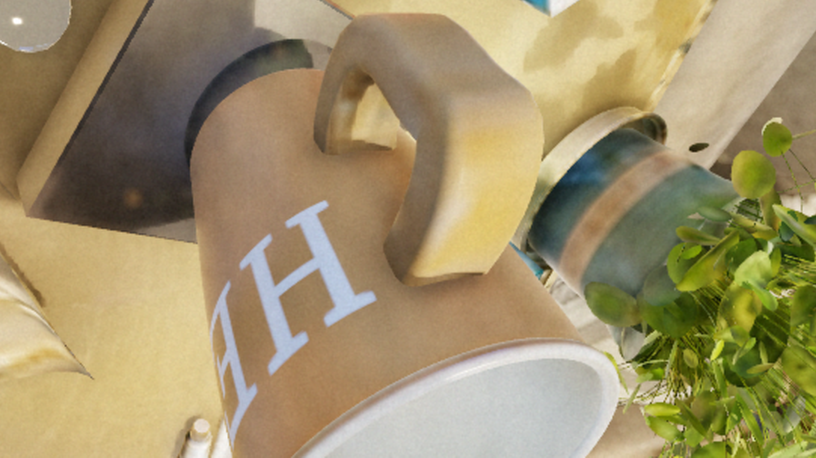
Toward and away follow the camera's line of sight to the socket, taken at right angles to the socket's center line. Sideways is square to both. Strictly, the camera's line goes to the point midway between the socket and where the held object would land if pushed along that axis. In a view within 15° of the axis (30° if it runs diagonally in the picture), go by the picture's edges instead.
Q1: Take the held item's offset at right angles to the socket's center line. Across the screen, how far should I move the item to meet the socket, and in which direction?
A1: 3.2 mm to the right
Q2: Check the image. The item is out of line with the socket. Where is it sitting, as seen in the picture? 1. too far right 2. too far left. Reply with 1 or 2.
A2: 2
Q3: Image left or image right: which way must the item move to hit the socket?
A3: Image right
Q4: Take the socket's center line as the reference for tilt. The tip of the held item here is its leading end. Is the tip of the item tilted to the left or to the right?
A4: The tip is tilted to the right.
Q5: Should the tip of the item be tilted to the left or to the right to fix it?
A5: The tip should be tilted to the left.
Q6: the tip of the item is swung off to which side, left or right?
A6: right
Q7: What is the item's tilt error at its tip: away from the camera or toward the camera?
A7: The tip is off by 8° away from the camera.
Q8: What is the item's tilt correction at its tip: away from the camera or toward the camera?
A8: The tip needs 8° toward the camera.
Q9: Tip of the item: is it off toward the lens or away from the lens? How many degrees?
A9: Away from the lens, 8°
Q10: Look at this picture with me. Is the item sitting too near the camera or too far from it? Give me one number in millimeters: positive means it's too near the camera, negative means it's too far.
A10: +2.4 mm
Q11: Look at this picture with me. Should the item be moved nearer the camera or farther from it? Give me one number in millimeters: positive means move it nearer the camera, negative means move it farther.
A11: -2.4 mm
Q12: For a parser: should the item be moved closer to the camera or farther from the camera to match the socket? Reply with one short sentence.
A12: It should be moved farther from the camera.
